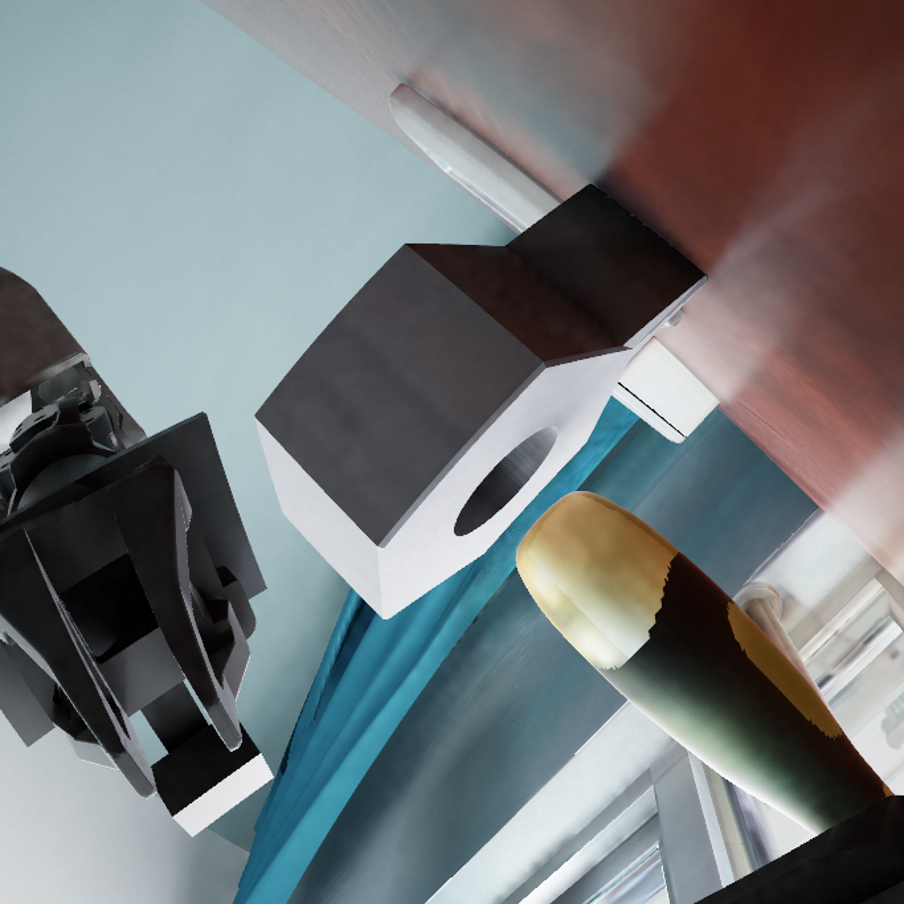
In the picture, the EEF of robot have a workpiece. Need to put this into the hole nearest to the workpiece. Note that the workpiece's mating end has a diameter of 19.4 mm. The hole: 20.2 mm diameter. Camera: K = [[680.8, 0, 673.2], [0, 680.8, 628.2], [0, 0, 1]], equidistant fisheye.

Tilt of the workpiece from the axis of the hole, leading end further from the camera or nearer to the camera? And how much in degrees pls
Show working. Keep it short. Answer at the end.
If it were straight, the workpiece would be seen about 80° from end-on
It's seen about 81° from end-on
Its rear end leans 81 - 80 = 1° further from the camera, so its leading end points nearer to the camera
So: nearer, 1°
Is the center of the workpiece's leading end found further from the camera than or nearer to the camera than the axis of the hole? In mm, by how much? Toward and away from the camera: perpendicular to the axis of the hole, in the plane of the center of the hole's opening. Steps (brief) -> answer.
Leading end at [539, 517], hole at [506, 482]
Gap along the axis ≈ 6.3 mm
Pushed straight in, it lands at [508, 488]
Its miss has a component of 6.1 px further from the camera
Scale that way ≈ 1.64 px/mm
Offset = 6.1 / 1.64 = 3.7 mm
So: further, 3.7 mm
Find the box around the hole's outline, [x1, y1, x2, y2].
[453, 426, 557, 536]
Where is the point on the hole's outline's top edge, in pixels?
[557, 429]
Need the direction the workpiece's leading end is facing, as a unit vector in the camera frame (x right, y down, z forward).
[-0.73, -0.68, -0.10]
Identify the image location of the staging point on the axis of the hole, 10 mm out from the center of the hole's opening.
[558, 530]
